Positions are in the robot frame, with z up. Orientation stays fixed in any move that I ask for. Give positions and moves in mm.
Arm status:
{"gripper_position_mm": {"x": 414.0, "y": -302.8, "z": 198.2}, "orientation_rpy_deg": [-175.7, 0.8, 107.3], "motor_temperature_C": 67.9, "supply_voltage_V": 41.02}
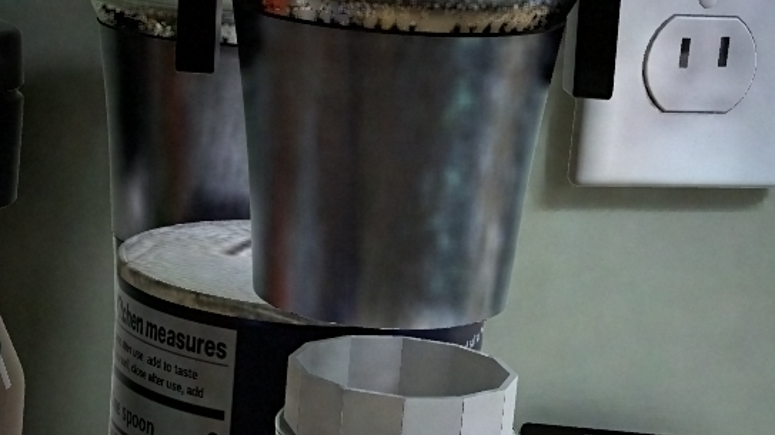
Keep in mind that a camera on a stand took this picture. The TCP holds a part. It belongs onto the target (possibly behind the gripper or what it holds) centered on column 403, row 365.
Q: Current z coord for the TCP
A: 198.2 mm
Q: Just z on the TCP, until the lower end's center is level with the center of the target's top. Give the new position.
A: {"x": 414.0, "y": -302.8, "z": 183.1}
